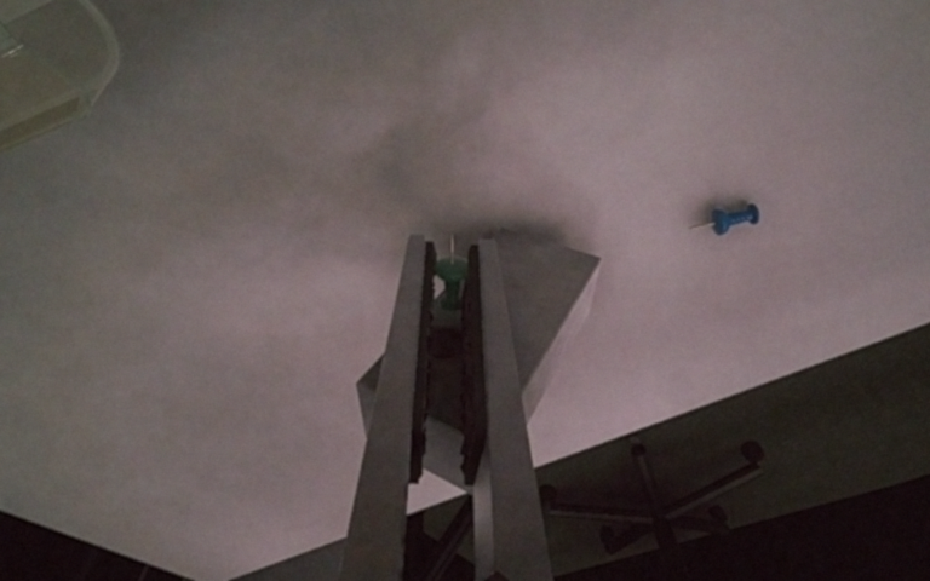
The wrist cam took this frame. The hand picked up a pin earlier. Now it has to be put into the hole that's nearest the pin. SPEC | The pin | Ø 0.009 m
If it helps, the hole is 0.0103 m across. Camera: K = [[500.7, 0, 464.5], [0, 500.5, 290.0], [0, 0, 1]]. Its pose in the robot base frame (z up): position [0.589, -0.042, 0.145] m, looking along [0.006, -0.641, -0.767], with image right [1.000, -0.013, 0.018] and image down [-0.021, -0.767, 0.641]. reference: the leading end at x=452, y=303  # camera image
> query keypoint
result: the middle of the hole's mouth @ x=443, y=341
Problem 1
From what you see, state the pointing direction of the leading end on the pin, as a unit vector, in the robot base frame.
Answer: [-0.03, -1.00, 0.02]
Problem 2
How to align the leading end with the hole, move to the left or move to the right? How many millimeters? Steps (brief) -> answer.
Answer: Leading end at x=452, y=303, hole at x=443, y=341
Gap along the axis ≈ 4.7 mm
Pushed straight in, it lands at x=452, y=316
Its miss has a component of 8.5 px to the right
Scale that way ≈ 3.79 px/mm
Offset = 8.5 / 3.79 = 2.2 mm
So: left, 2.2 mm
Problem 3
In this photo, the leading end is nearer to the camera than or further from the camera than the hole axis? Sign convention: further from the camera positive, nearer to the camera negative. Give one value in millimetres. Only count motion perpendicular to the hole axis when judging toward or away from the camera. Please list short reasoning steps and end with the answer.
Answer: Leading end at x=452, y=303, hole at x=443, y=341
Gap along the axis ≈ 4.7 mm
Pushed straight in, it lands at x=452, y=316
Its miss has a component of 25.0 px further from the camera
Scale that way ≈ 2.64 px/mm
Offset = 25.0 / 2.64 = 9.5 mm
So: 9.5
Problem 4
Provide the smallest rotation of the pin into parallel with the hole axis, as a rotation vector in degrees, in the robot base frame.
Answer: [1, 0, 0]
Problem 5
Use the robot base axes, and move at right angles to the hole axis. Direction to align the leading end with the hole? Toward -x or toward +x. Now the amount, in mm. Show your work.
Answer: Move to the right ≈ -2.2 mm, along [1.00, -0.03, -0.01]
Move further from the camera ≈ -9.4 mm, along [-0.01, 0.00, -1.00]
x: -2.2 × 1.0 + -9.4 × -0.01 = -2.1 mm
So: -x, 2.1 mm
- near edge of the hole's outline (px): x=443, y=356
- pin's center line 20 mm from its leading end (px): x=452, y=239
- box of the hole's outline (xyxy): [423, 327, 463, 356]
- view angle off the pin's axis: 50 degrees
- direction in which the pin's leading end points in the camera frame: [-0.02, 0.78, 0.63]
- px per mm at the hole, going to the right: 3.9
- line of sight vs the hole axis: 44 degrees
